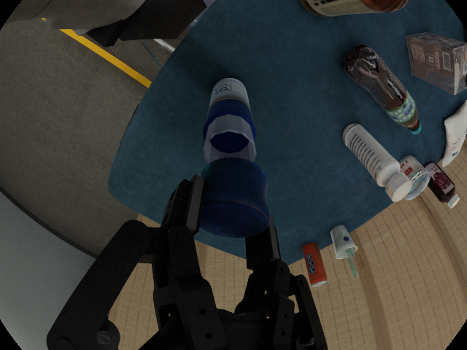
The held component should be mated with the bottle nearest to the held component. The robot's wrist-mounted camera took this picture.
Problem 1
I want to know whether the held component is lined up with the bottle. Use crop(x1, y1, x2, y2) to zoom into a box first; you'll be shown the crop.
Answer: crop(150, 110, 300, 260)
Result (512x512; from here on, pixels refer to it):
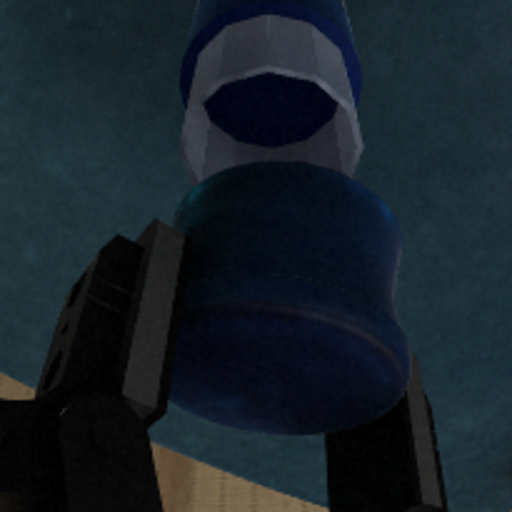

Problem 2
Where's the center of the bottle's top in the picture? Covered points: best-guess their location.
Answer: x=270, y=149

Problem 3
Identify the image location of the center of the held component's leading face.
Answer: x=286, y=244

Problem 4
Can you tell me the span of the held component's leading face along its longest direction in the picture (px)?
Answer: 229

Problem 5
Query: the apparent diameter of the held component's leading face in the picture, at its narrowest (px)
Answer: 150

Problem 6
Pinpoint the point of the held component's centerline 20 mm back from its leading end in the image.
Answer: x=277, y=325

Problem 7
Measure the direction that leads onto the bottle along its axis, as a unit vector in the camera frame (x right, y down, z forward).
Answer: [-0.02, -0.64, 0.77]

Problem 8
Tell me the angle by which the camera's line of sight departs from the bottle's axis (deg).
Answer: 33

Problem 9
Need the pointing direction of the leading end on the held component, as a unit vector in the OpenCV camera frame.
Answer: [0.08, -0.73, 0.67]

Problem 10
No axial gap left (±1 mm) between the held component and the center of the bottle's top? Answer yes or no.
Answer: no

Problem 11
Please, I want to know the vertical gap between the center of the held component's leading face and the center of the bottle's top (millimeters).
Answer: 18

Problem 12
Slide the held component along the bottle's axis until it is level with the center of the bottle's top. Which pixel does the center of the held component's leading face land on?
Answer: x=285, y=191

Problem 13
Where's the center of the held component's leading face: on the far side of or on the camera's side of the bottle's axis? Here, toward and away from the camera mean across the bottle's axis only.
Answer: far side

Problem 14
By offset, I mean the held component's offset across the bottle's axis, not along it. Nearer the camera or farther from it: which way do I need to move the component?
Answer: Nearer the camera.

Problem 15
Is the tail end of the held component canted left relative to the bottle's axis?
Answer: yes

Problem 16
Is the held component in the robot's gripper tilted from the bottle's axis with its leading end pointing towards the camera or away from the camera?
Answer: towards
